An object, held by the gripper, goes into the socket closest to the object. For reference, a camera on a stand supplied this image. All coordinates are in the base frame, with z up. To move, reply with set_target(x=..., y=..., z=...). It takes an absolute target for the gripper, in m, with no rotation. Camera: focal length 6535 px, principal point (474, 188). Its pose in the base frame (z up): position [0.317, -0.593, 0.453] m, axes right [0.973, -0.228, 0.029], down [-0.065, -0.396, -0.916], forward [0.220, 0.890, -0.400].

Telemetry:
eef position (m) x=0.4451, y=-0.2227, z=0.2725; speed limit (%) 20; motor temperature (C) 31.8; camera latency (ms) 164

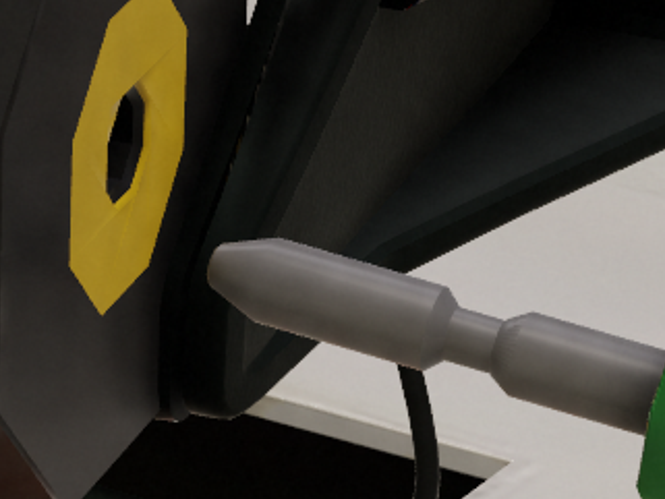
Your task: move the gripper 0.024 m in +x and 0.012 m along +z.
set_target(x=0.4691, y=-0.2227, z=0.2845)
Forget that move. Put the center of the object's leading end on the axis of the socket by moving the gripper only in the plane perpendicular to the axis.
set_target(x=0.4470, y=-0.2197, z=0.2786)
